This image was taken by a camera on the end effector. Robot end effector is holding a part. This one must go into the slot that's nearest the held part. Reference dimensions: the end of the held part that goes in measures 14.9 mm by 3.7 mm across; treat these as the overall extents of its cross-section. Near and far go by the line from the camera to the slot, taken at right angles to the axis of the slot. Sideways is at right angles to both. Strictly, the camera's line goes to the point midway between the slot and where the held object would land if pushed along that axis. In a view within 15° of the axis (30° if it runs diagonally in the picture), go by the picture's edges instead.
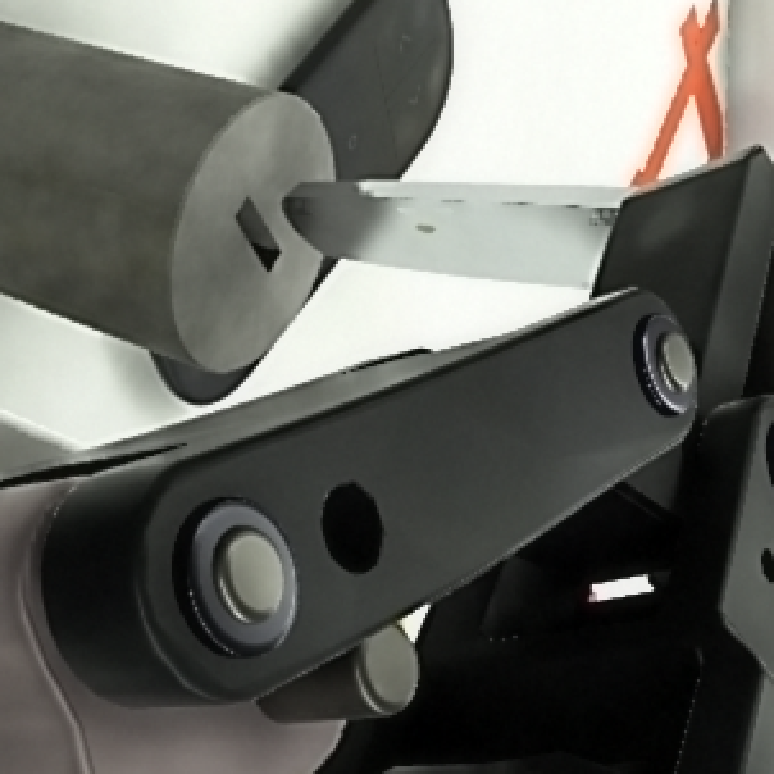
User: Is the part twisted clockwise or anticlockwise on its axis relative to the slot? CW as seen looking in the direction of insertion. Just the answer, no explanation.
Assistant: clockwise

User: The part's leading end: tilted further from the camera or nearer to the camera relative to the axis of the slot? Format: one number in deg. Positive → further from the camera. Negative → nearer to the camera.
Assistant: 28.5

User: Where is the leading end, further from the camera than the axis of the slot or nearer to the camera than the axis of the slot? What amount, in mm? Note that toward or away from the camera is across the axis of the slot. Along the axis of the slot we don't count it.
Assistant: further, 3.7 mm

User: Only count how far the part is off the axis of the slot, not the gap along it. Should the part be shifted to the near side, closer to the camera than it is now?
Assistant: Yes

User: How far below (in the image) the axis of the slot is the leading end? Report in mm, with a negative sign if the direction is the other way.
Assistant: -4.1

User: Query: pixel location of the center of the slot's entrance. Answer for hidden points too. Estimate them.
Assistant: [258, 235]

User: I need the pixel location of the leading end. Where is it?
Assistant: [299, 218]

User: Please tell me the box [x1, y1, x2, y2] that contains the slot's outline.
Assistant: [234, 194, 281, 274]

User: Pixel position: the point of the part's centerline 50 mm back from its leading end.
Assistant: [518, 233]

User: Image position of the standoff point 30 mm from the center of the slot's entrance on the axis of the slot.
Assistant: [438, 285]

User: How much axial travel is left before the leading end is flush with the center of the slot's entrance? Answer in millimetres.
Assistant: 3.7 mm

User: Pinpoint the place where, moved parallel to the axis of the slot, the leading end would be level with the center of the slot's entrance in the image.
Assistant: [278, 212]
